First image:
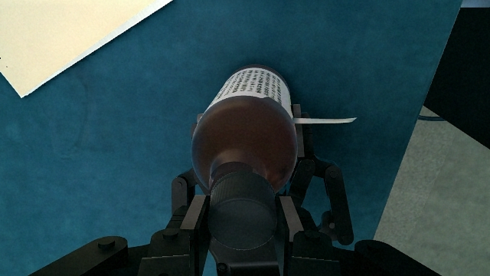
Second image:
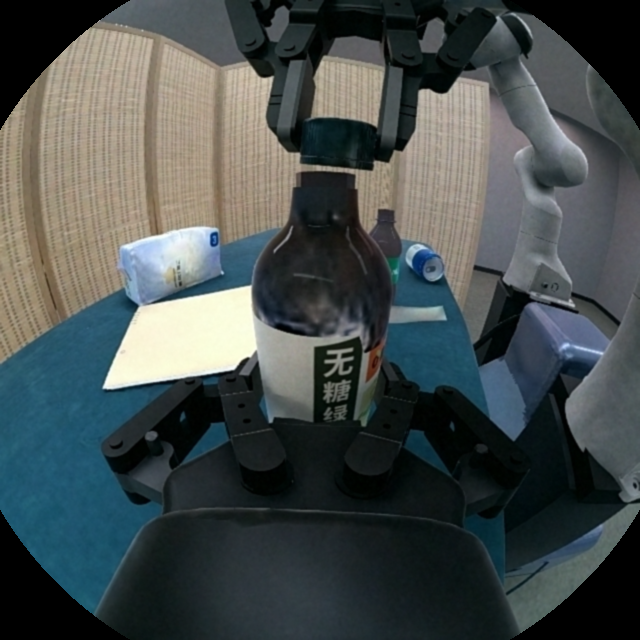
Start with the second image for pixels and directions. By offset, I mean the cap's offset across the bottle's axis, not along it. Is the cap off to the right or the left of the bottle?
It's off to the right.

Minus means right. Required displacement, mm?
4 mm

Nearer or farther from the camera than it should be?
nearer

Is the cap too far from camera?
No

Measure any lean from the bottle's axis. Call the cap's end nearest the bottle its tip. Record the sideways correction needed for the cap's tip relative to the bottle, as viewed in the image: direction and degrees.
Right, 3°

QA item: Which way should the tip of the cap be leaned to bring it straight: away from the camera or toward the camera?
The tip should be leaned 7° toward the camera.

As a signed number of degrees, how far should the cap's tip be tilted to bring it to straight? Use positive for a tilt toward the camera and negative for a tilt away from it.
+7°
